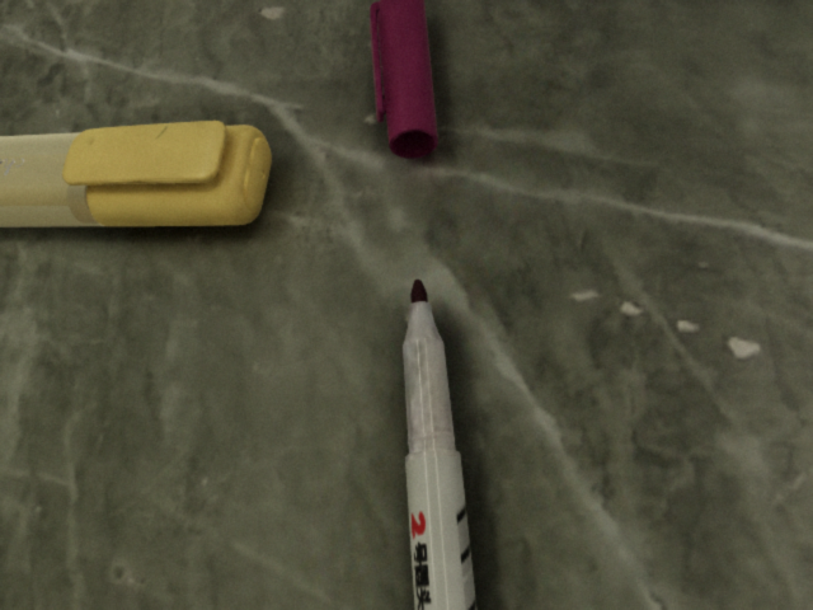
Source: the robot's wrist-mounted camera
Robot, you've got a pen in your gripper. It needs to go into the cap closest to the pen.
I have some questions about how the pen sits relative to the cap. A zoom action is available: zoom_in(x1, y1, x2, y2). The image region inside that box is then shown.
zoom_in(170, 30, 610, 470)
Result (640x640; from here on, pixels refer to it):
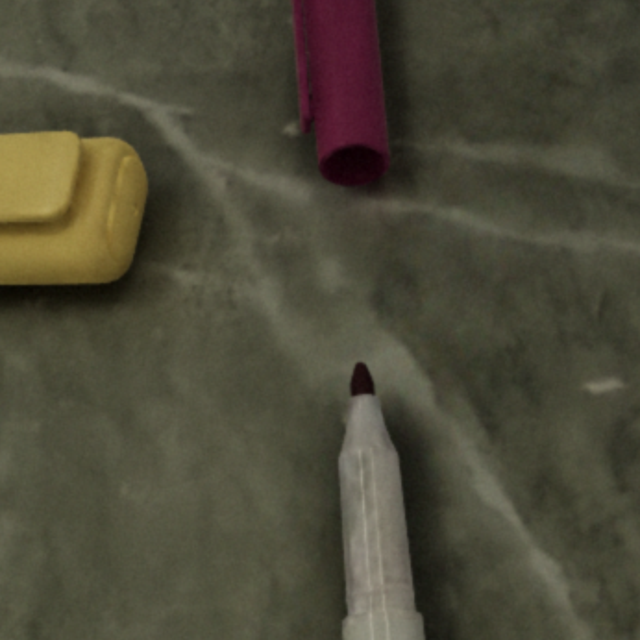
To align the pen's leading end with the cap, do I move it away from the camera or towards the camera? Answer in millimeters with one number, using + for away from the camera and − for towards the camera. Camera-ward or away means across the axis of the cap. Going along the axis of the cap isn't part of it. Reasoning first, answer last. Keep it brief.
Leading end at (360, 363), cap at (354, 166)
Gap along the axis ≈ 33.7 mm
Pushed straight in, it lands at (342, 160)
Its miss has a component of 6.8 px towards the camera
Scale that way ≈ 4.02 px/mm
Offset = 6.8 / 4.02 = 1.7 mm
So: 1.7
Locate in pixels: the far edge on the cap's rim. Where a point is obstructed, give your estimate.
(356, 184)
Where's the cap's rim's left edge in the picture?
(323, 169)
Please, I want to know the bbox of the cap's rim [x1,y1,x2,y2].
[323, 146, 385, 184]
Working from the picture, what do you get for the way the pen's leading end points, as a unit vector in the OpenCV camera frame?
[-0.07, -0.91, 0.40]
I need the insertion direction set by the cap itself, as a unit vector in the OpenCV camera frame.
[-0.07, -0.91, 0.40]
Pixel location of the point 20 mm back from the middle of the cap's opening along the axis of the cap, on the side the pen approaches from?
(365, 280)
